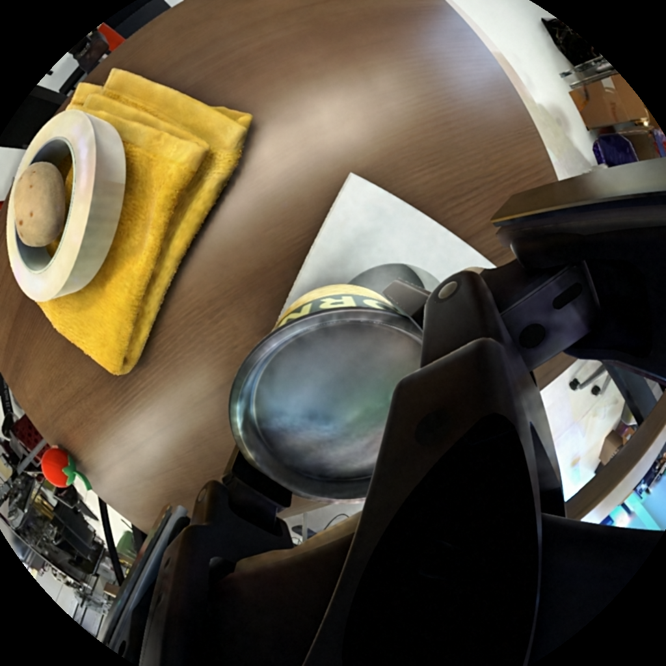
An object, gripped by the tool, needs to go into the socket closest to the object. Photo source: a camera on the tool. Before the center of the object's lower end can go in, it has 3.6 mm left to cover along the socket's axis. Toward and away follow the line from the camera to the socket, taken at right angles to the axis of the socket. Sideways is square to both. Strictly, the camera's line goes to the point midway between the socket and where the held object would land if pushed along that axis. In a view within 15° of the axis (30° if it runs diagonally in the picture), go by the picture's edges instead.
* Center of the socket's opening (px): (394, 332)
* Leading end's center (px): (341, 354)
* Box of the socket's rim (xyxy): [325, 263, 454, 389]
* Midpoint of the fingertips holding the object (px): (335, 365)
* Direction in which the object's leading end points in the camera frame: [-0.02, -0.30, 0.96]
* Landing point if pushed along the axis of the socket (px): (340, 350)
